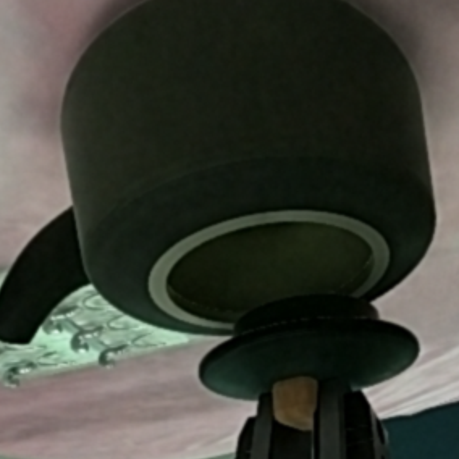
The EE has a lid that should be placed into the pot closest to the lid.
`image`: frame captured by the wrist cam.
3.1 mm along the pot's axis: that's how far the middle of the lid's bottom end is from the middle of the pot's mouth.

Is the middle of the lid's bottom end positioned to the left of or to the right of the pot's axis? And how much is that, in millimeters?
6.5 mm right
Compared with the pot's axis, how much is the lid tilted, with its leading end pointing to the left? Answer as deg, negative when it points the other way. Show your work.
Leading end at (307, 326)
20 mm back along its center line: (314, 395)
If it were straight, that would be at (319, 394)
The difference has a component of 4.8 px to the left
At about 3.75 px/mm, that's 4.8 / 3.75 = 1.3 mm
Its back end leans asin(1.3 / 20) = 4° that way, so its leading end points to the right
So: -4
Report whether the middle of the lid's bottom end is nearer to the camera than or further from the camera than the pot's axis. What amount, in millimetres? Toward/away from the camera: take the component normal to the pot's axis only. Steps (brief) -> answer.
Leading end at (307, 326), pot at (274, 281)
Gap along the axis ≈ 3.1 mm
Pushed straight in, it lands at (305, 316)
Its miss has a component of 39.6 px further from the camera
Scale that way ≈ 1.59 px/mm
Offset = 39.6 / 1.59 = 24.9 mm
So: 24.9 mm further
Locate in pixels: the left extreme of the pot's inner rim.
(169, 299)
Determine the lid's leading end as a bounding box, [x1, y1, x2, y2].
[232, 293, 379, 352]
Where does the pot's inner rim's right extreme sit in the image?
(375, 264)
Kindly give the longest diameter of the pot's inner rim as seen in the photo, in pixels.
212
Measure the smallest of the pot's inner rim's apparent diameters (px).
97
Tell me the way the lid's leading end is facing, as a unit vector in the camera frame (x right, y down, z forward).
[-0.13, -0.86, 0.50]
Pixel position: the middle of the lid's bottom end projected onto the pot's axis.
(276, 292)
